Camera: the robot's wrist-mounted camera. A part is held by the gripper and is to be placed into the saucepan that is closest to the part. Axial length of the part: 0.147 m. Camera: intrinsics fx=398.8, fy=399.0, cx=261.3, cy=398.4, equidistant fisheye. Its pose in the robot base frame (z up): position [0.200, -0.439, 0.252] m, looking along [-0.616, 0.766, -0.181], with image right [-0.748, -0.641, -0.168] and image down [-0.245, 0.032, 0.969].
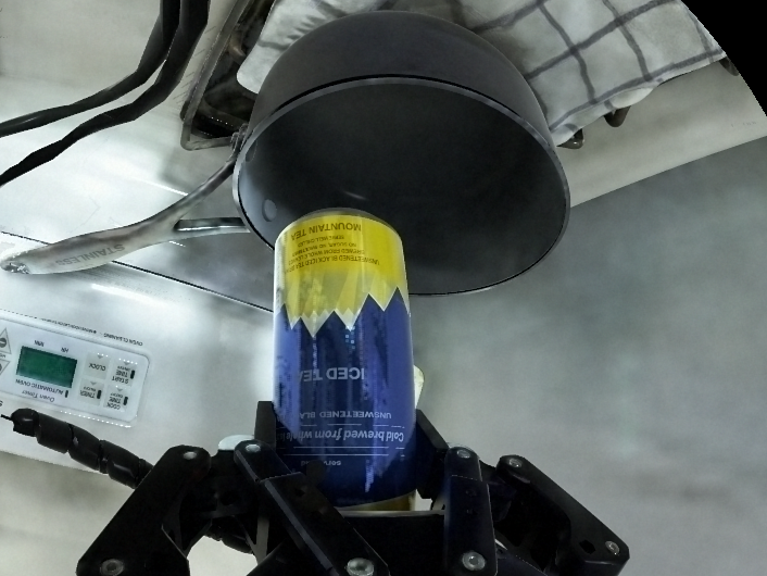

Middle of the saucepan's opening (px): [403, 218]
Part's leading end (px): [337, 236]
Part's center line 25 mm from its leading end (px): [340, 284]
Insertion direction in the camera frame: [0.17, -0.97, 0.18]
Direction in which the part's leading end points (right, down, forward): [0.03, -0.98, 0.18]
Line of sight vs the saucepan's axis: 51°
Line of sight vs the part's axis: 57°
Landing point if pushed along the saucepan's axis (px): [340, 206]

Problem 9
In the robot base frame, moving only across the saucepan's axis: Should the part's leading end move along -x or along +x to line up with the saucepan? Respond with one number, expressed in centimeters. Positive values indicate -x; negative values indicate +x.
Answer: 2.22

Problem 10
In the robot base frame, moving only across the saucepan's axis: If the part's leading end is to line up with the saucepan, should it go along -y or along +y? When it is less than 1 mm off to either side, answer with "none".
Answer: -y

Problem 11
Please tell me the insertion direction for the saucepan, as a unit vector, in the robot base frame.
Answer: [0.00, 0.00, -1.00]

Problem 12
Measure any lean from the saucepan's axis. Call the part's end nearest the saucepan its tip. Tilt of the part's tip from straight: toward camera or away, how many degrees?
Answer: Toward, 2°

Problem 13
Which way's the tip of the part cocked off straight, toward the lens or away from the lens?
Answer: Toward

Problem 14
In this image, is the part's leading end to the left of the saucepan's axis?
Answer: Yes

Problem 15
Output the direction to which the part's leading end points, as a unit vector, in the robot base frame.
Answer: [0.11, 0.08, -0.99]
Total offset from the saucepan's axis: 3.08 cm
